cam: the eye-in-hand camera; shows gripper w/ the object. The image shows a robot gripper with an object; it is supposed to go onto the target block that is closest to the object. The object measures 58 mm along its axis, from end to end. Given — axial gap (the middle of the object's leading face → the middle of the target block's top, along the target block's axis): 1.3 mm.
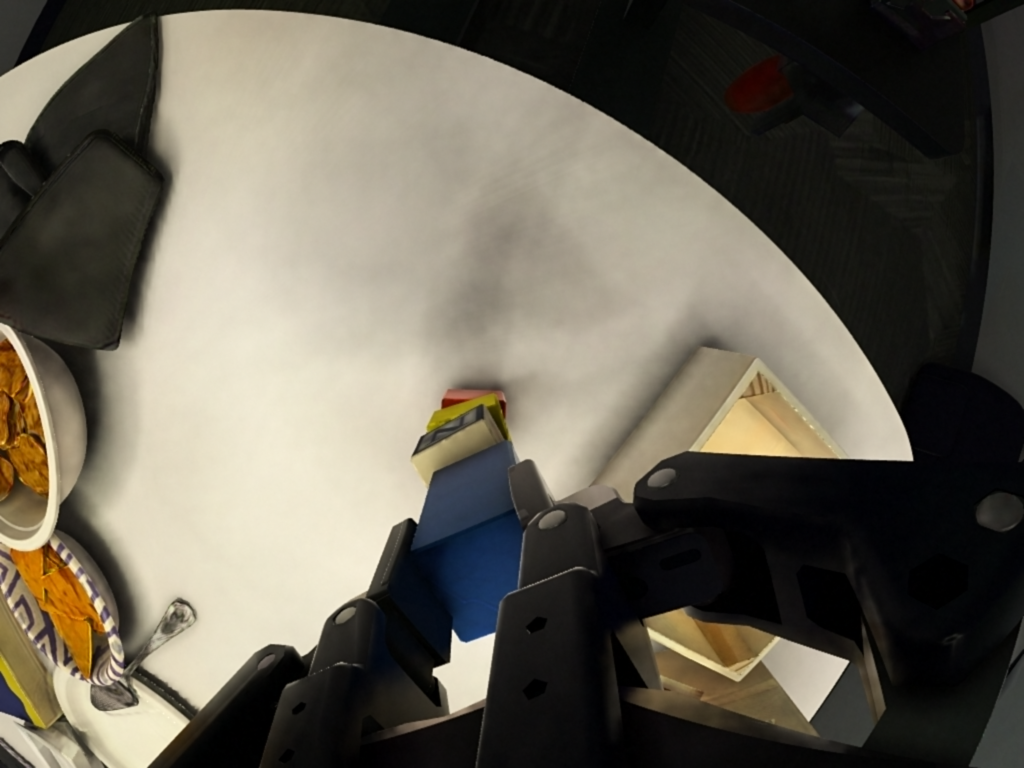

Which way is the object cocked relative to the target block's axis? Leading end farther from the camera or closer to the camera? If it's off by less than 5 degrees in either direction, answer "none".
none
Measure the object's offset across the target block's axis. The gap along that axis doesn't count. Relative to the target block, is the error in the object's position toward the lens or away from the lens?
Away from the lens
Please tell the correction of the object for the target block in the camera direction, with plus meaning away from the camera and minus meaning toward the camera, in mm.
-5.5 mm
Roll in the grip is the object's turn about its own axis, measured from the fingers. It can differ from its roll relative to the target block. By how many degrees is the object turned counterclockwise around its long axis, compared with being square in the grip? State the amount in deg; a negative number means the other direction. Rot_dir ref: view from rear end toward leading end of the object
-4
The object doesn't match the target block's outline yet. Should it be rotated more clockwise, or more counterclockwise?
It should be rotated more counterclockwise.
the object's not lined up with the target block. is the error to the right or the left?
to the right
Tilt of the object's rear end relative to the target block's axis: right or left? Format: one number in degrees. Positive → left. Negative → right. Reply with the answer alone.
0
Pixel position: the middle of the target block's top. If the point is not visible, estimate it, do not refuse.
(467, 475)
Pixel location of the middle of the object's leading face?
(487, 492)
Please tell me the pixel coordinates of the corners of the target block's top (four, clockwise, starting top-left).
(407, 457), (484, 417), (525, 491), (451, 528)
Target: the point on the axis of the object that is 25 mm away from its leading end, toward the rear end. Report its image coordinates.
(488, 522)
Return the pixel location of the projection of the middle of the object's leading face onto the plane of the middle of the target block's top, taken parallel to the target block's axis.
(487, 490)
